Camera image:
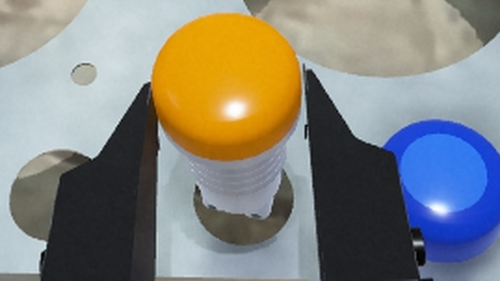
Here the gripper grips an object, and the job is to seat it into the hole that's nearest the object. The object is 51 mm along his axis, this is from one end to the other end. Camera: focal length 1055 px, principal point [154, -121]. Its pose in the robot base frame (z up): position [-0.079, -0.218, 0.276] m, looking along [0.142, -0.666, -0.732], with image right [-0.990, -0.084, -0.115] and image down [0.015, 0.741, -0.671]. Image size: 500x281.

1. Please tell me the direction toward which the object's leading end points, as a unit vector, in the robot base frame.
[-0.01, -0.01, -1.00]

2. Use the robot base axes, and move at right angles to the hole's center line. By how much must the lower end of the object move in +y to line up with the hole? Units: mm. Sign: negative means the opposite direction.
0

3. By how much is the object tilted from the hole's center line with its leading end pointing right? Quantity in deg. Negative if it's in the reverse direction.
0

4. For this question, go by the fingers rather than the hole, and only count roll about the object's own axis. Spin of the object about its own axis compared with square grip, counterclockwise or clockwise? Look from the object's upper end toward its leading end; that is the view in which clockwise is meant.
clockwise

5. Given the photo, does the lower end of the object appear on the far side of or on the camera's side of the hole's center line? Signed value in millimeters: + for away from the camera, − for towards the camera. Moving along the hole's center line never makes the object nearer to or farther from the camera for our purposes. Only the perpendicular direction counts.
0
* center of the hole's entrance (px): [243, 196]
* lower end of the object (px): [241, 191]
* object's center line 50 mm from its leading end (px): [223, 66]
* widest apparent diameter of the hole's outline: 101 px
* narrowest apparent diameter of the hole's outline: 94 px
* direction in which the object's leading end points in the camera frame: [0.12, 0.66, 0.74]
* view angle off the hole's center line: 26 deg
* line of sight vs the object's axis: 26 deg
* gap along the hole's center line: 3 mm
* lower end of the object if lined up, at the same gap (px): [242, 191]
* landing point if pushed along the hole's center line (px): [241, 197]
